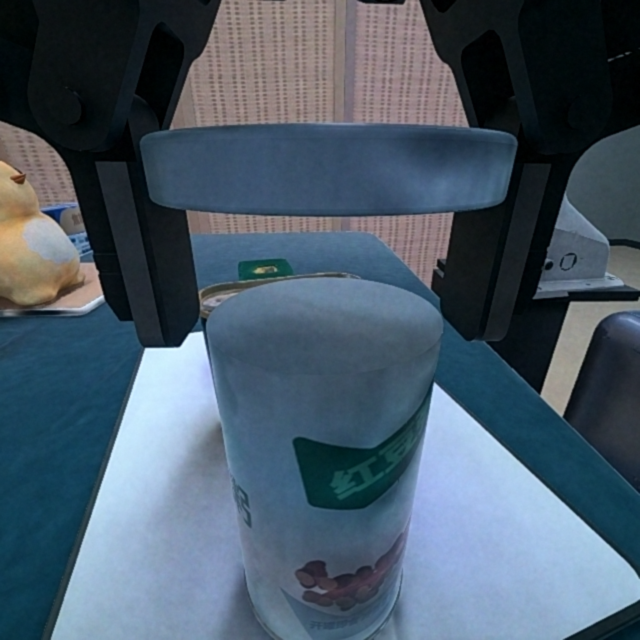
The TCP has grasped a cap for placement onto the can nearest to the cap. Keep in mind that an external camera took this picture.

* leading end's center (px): (326, 195)
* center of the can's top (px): (324, 311)
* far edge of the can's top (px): (324, 277)
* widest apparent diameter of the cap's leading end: 353 px
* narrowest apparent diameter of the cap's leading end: 32 px
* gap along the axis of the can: 32.2 mm
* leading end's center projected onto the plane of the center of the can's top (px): (326, 333)

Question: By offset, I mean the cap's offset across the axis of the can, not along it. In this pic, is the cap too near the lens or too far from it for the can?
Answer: Too near

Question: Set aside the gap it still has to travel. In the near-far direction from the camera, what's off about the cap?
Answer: It's too near the camera.

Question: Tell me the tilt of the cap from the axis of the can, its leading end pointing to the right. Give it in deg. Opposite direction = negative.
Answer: -1

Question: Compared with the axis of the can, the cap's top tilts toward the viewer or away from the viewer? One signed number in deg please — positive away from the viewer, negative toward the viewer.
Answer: 0
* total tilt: 1°
